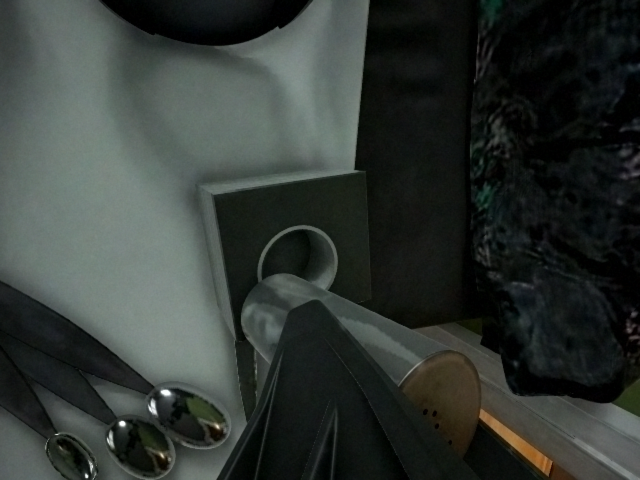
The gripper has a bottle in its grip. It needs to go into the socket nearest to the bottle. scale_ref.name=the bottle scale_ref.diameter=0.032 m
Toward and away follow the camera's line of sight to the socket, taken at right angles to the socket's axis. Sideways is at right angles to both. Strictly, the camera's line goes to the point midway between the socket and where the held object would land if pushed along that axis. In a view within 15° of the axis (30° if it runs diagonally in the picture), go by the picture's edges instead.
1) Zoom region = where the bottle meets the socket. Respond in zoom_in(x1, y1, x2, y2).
zoom_in(140, 90, 530, 480)
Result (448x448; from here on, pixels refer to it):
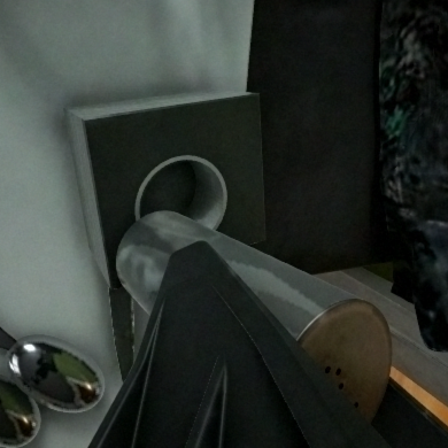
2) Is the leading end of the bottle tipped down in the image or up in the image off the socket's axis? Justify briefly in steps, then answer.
Leading end at (160, 255)
50 mm back along its center line: (245, 317)
If it were straight, that would be at (233, 338)
The difference has a component of 23.1 px up in the image
At about 4.23 px/mm, that's 23.1 / 4.23 = 5.5 mm
Its rear end leans asin(5.5 / 50) = 6° that way, so its leading end points down in the image
So: down
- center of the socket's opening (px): (183, 204)
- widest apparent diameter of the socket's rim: 92 px
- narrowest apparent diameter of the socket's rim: 79 px
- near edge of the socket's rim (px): (153, 175)
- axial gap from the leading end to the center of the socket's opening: 2.6 mm
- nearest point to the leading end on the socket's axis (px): (186, 206)
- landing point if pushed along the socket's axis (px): (157, 252)
